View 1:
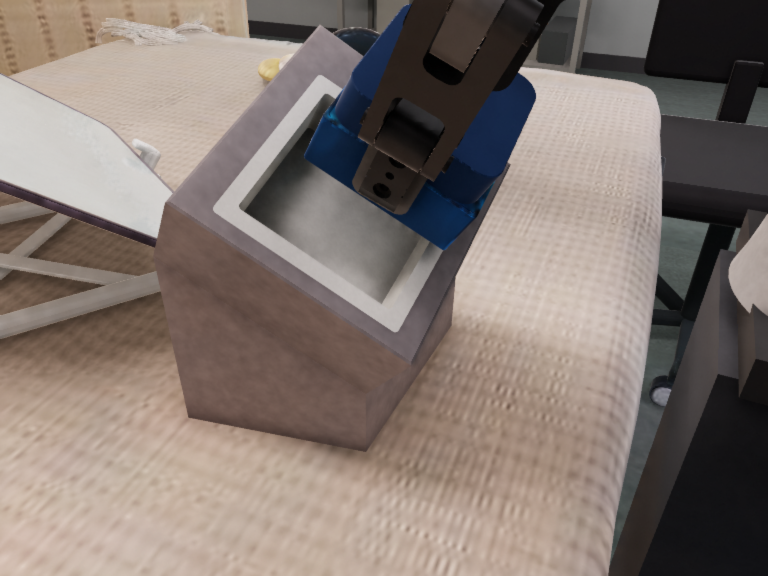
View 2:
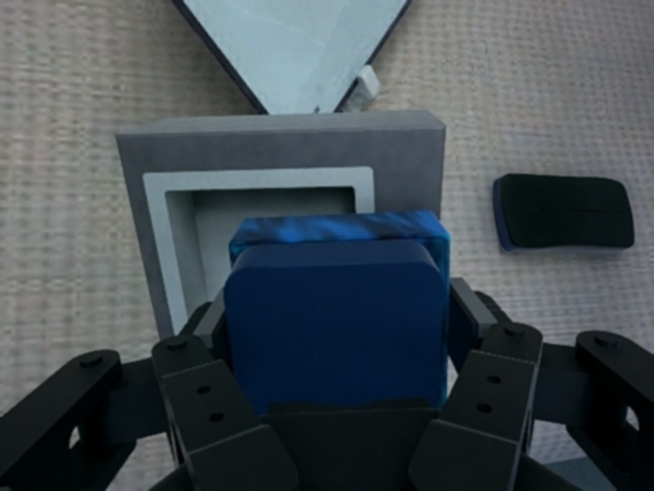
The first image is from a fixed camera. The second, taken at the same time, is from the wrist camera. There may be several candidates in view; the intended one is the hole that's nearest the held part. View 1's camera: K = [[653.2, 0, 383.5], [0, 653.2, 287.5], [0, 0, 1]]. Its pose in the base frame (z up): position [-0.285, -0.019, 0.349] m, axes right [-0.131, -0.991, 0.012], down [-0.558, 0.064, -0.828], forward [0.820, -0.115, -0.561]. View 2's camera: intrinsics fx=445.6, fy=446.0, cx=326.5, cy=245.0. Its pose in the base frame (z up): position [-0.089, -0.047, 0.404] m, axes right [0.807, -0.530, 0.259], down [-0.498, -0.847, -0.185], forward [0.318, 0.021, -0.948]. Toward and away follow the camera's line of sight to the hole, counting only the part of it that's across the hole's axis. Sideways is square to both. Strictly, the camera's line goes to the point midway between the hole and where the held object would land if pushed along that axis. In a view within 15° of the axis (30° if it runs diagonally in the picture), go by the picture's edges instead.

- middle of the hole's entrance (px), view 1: (359,194)
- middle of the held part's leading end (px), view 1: (409,151)
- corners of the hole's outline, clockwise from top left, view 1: (328,88), (461,184), (393,312), (236,206)
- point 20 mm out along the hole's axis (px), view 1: (379,167)
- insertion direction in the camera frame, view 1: [-0.39, 0.36, 0.85]
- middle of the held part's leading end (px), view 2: (343,298)
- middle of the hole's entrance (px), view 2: (269,274)
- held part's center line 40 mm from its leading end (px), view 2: (347,364)
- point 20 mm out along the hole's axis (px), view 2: (258,301)
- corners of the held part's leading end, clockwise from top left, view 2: (242,216), (440,209), (431,370), (258,375)
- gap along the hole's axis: 5 mm
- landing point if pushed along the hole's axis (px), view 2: (343,291)
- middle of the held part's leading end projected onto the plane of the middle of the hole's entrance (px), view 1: (403,158)
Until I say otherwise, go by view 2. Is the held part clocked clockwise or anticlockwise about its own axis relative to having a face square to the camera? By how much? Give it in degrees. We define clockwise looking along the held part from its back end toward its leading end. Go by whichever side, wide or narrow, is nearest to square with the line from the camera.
clockwise, 2 degrees
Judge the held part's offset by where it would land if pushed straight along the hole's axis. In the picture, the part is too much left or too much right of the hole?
Too much right
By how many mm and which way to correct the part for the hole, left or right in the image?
28 mm left
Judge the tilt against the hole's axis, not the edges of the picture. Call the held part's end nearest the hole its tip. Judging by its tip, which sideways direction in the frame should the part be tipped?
Right
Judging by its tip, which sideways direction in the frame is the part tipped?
Left
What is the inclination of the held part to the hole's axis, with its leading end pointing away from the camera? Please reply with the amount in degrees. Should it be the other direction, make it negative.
+3
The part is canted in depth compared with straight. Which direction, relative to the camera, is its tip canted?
Away from the camera
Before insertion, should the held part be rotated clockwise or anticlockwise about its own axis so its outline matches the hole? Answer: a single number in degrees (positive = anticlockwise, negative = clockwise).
0
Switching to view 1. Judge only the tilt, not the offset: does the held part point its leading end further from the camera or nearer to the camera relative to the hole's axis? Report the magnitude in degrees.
nearer, 4 degrees
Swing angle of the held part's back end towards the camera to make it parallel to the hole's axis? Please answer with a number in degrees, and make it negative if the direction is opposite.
+4
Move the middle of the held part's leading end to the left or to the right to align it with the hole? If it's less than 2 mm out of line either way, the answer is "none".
left
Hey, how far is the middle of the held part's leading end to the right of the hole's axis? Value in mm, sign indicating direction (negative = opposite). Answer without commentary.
+5
